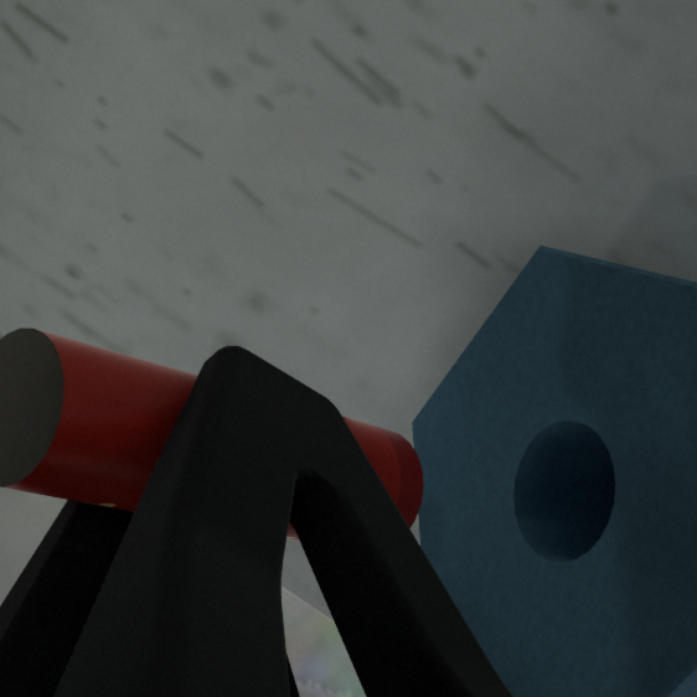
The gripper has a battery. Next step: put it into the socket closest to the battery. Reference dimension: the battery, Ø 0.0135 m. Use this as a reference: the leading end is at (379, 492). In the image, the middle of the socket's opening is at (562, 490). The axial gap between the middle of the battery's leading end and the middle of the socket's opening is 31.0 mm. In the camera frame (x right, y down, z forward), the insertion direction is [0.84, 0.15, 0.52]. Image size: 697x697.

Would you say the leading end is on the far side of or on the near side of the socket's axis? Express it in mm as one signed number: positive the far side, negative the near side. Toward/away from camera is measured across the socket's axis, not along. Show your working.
Leading end at (379, 492), socket at (562, 490)
Gap along the axis ≈ 31.0 mm
Pushed straight in, it lands at (586, 518)
Its miss has a component of 26.9 px to the near side
Scale that way ≈ 5.93 px/mm
Offset = 26.9 / 5.93 = 4.5 mm
=> -4.5
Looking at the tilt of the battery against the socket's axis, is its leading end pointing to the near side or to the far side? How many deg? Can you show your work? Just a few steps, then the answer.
Leading end at (379, 492)
30 mm back along its center line: (179, 445)
If it were straight, that would be at (133, 460)
The difference has a component of 34.8 px to the near side
At about 4.88 px/mm, that's 34.8 / 4.88 = 7.1 mm
Its back end leans asin(7.1 / 30) = 14° that way, so its leading end points to the far side
=> 14° to the far side
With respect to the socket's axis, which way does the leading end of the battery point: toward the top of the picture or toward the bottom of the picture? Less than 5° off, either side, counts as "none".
none
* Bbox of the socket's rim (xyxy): [513, 420, 615, 562]
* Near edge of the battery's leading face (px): (429, 500)
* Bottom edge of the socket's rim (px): (554, 561)
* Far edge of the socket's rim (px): (514, 484)
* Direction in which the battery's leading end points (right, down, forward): [0.68, 0.21, 0.70]
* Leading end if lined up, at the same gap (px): (358, 462)
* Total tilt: 14°
